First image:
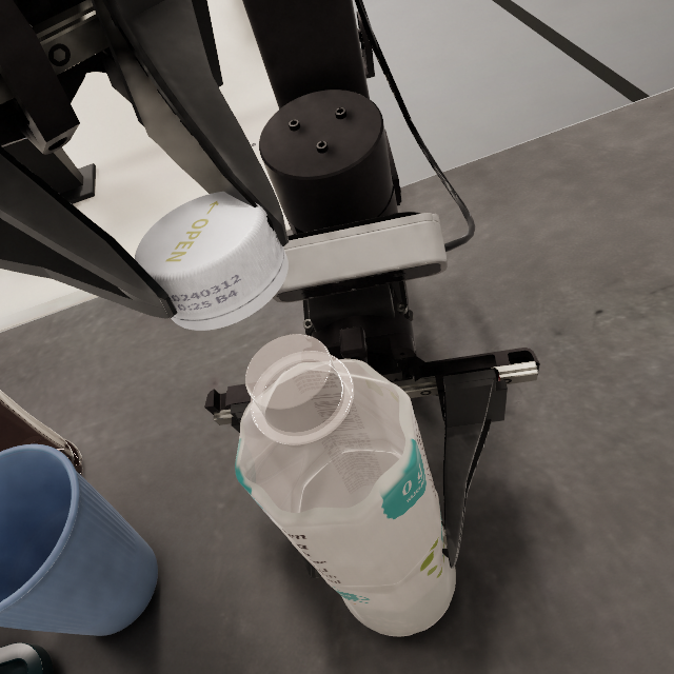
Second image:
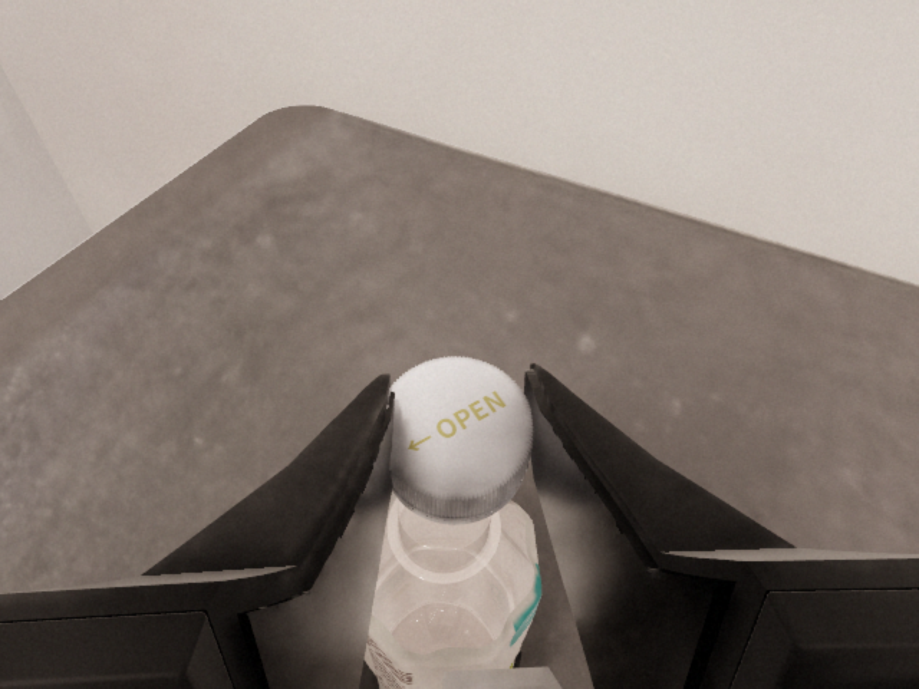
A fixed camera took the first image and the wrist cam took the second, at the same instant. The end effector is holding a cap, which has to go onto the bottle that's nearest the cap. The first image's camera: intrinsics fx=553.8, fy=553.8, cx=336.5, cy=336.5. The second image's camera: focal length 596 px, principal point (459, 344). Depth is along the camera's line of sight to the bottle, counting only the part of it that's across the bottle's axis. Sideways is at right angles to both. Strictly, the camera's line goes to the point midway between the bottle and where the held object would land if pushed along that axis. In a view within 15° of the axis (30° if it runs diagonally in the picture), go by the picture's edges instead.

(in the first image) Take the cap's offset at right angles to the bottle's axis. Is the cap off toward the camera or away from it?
away
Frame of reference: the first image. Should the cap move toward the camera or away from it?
toward
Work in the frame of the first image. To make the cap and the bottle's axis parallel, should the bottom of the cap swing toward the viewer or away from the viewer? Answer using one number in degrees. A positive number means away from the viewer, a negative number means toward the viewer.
+6
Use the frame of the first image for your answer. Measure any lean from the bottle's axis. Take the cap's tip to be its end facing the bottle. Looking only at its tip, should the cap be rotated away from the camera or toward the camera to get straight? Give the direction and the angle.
Away from the camera, 6°
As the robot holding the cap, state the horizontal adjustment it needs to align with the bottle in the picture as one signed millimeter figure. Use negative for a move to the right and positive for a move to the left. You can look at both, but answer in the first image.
-2.9 mm
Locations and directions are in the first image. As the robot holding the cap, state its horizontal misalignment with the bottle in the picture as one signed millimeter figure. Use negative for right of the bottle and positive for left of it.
+2.9 mm
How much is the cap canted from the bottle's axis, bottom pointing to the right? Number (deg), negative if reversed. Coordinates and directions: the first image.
+1
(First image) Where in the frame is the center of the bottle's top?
(287, 369)
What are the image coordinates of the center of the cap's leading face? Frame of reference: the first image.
(227, 282)
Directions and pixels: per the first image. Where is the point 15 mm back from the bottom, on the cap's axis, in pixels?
(197, 230)
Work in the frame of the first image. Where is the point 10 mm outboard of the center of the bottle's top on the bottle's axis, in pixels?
(276, 348)
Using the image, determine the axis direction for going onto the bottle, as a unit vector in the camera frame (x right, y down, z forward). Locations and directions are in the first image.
[0.22, 0.60, 0.77]
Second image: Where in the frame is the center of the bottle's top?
(445, 503)
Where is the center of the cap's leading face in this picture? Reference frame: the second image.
(454, 453)
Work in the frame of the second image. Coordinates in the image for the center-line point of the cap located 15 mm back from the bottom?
(455, 421)
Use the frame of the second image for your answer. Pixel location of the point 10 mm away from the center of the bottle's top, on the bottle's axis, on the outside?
(445, 485)
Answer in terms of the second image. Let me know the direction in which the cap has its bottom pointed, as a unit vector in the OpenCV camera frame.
[-0.01, 0.55, 0.84]
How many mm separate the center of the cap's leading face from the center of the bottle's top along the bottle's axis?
33.8 mm
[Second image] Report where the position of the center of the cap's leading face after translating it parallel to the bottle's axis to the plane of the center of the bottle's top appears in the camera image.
(452, 519)
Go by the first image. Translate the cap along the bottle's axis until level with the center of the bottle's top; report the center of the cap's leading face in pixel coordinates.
(273, 365)
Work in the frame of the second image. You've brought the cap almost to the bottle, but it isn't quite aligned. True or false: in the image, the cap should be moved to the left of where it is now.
True
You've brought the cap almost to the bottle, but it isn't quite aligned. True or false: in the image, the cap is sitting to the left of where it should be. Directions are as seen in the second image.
False
